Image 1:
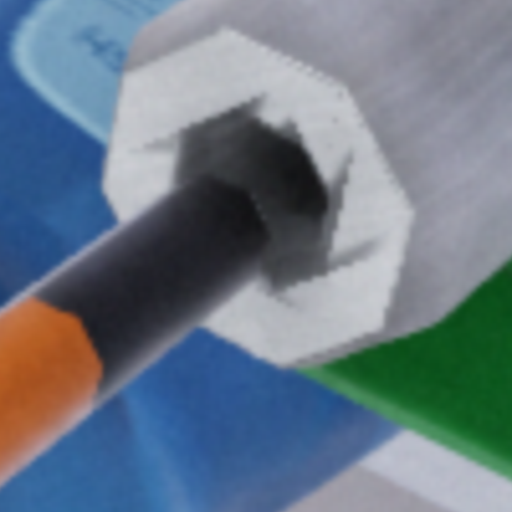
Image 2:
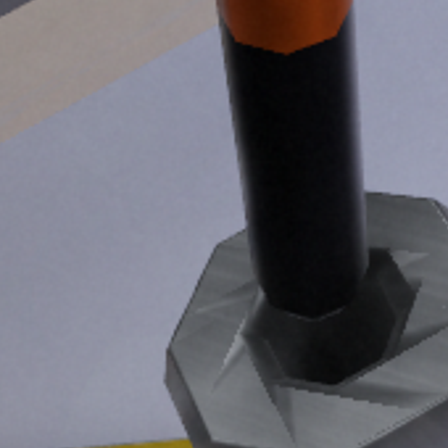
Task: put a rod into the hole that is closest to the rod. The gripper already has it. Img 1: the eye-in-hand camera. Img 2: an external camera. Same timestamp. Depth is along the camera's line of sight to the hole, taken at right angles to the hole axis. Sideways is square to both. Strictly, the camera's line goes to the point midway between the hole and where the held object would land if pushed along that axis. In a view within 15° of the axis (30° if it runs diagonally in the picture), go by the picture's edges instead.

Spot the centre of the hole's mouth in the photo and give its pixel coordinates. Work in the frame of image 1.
(251, 201)
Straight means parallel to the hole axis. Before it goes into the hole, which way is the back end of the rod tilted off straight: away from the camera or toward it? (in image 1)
The back end is tilted 13° toward the camera.
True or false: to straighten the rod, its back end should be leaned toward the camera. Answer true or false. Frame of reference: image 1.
false
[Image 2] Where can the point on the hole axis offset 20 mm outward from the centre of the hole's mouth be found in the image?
(233, 122)
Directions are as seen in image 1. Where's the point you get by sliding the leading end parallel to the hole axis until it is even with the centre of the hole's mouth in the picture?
(250, 204)
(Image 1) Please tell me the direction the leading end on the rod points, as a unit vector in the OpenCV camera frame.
[0.38, -0.23, 0.90]
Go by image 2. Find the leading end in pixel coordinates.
(313, 294)
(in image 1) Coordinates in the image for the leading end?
(230, 220)
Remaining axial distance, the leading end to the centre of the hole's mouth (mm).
2.4 mm
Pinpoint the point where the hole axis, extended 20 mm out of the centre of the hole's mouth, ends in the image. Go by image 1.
(70, 342)
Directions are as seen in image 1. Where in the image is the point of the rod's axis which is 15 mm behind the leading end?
(132, 294)
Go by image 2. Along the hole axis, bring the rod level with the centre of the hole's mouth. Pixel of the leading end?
(323, 315)
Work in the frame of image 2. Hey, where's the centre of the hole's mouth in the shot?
(326, 314)
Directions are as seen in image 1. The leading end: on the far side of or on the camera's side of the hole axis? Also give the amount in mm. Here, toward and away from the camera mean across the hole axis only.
0.2 mm to the far side
